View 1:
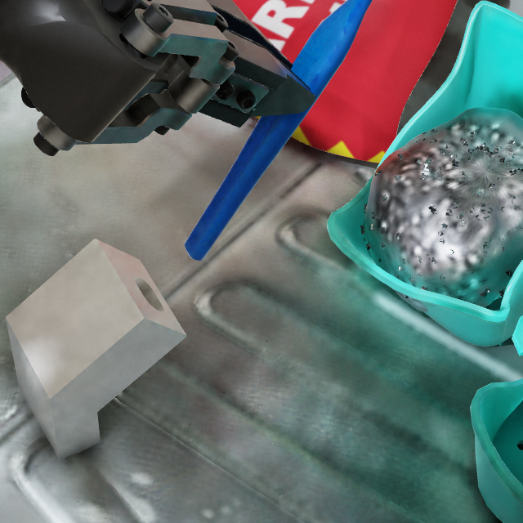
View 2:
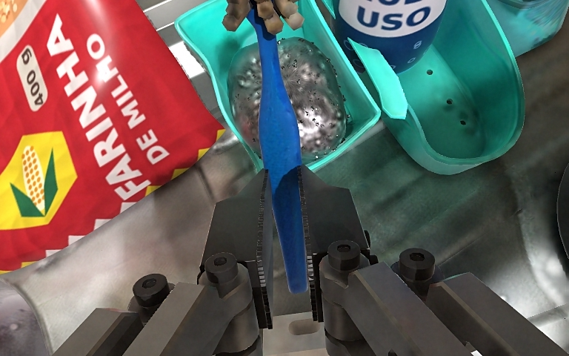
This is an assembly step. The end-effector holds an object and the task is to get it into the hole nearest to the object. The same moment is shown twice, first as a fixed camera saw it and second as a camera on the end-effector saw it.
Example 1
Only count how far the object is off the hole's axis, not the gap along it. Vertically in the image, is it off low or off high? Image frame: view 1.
High
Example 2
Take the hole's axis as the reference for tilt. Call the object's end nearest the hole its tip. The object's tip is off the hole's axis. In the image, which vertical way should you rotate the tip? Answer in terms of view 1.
Up
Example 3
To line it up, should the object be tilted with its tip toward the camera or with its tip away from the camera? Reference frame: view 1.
Tilt it 24° with its tip toward the camera.
